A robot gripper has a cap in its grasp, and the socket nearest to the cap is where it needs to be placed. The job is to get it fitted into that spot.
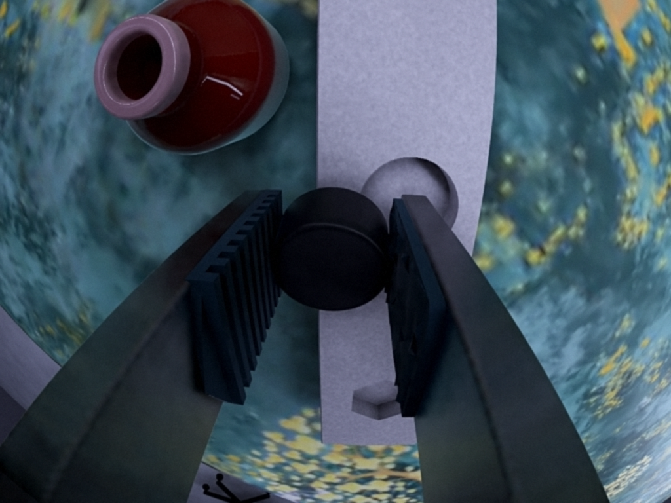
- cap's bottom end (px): [333, 234]
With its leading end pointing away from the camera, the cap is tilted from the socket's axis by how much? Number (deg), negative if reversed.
-12
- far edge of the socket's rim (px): [414, 253]
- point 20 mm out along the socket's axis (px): [425, 239]
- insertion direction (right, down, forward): [0.05, -0.44, 0.90]
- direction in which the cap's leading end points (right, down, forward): [0.06, -0.62, 0.78]
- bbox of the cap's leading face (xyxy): [280, 186, 387, 274]
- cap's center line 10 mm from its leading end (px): [330, 261]
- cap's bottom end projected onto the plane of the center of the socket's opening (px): [335, 223]
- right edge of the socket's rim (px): [458, 200]
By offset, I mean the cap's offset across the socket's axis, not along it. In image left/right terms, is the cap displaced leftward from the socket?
Yes
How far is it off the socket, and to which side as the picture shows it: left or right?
19.6 mm to the left
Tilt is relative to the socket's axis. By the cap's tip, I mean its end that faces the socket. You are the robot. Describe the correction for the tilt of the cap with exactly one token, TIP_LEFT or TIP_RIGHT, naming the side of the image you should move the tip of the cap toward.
TIP_LEFT
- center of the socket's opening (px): [409, 208]
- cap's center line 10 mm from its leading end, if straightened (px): [331, 252]
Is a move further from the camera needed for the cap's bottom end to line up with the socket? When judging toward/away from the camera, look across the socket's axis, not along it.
no
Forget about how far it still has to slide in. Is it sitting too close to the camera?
No
